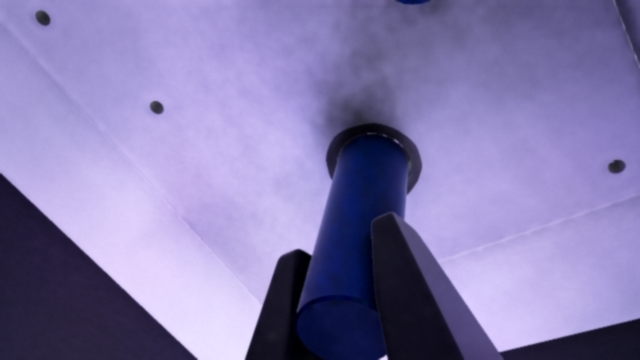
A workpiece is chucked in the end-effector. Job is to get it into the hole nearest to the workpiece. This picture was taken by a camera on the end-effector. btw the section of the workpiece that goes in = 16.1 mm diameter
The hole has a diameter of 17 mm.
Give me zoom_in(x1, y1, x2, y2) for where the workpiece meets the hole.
zoom_in(200, 30, 520, 350)
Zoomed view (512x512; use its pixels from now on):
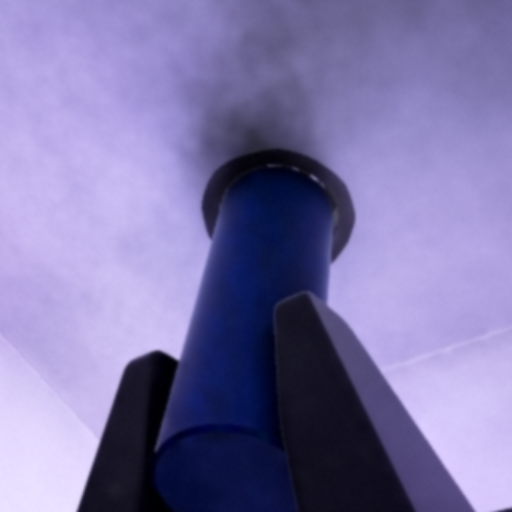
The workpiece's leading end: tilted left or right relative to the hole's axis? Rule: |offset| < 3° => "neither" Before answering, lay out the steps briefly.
Leading end at [277, 213]
30 mm back along its center line: [254, 352]
If it were straight, that would be at [251, 353]
The difference has a component of 2.5 px right
At about 8.69 px/mm, that's 2.5 / 8.69 = 0.3 mm
Its back end leans asin(0.3 / 30) = 1° that way, so its leading end points left
So: neither
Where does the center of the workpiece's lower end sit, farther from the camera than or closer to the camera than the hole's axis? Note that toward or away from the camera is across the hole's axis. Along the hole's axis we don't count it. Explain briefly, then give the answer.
Leading end at [277, 213], hole at [278, 216]
Gap along the axis ≈ 0.2 mm
Pushed straight in, it lands at [277, 212]
Its miss has a component of 4.1 px closer to the camera
Scale that way ≈ 5.8 px/mm
Offset = 4.1 / 5.8 = 0.7 mm
So: Closer
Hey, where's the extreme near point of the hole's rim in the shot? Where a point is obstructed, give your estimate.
[287, 165]
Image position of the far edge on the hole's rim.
[269, 264]
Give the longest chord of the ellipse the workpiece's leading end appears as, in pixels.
113
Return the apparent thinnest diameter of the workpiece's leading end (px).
94
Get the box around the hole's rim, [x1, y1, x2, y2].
[219, 165, 338, 264]
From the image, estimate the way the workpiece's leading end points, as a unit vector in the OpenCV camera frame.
[0.17, -0.56, 0.81]
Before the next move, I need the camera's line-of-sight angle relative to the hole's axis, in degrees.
34
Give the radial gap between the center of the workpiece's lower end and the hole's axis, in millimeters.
0.8
